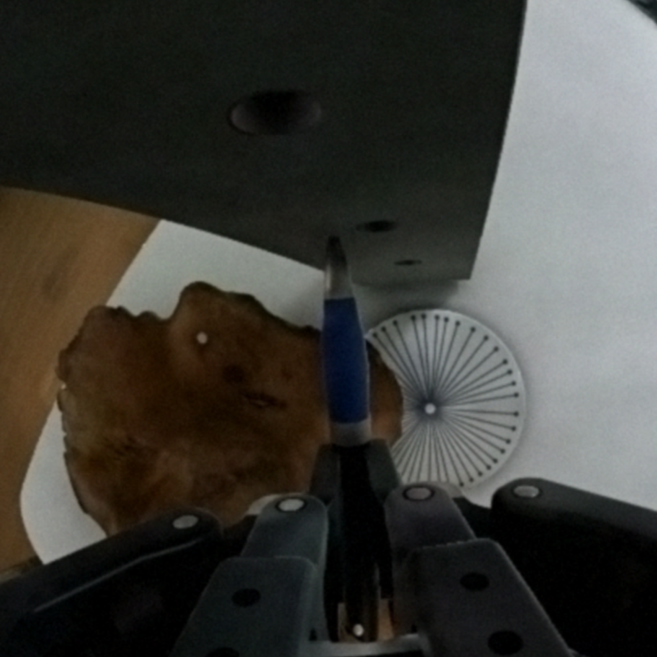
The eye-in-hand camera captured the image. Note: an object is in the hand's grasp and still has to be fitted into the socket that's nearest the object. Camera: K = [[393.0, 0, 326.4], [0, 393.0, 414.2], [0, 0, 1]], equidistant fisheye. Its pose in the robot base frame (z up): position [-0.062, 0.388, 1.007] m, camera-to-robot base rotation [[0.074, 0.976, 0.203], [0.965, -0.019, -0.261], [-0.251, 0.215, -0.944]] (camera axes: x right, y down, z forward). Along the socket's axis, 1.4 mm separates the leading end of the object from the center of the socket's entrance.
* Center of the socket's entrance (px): (379, 226)
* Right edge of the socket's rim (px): (399, 225)
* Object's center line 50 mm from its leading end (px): (350, 434)
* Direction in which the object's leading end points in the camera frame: [-0.09, -0.94, -0.32]
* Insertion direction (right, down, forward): [-0.07, -0.98, -0.20]
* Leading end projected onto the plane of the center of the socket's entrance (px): (333, 231)
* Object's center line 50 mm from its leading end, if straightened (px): (348, 442)
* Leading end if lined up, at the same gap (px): (379, 232)
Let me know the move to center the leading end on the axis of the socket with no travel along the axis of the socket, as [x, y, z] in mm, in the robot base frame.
[0.0, 10.9, -0.5]
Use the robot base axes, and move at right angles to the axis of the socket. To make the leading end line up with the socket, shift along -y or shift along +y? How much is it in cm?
+y, 1.1 cm
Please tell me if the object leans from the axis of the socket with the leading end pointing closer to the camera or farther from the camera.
Closer
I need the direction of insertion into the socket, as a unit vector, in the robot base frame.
[-1.00, 0.00, 0.00]
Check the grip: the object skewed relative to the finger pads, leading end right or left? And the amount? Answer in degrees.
0°
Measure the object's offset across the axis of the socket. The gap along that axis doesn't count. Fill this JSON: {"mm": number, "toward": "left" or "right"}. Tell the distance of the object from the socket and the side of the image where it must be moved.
{"mm": 11, "toward": "right"}
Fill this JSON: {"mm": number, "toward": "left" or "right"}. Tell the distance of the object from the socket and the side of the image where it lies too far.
{"mm": 11, "toward": "left"}
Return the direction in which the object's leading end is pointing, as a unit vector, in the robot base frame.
[-0.99, 0.01, 0.12]
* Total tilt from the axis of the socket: 7°
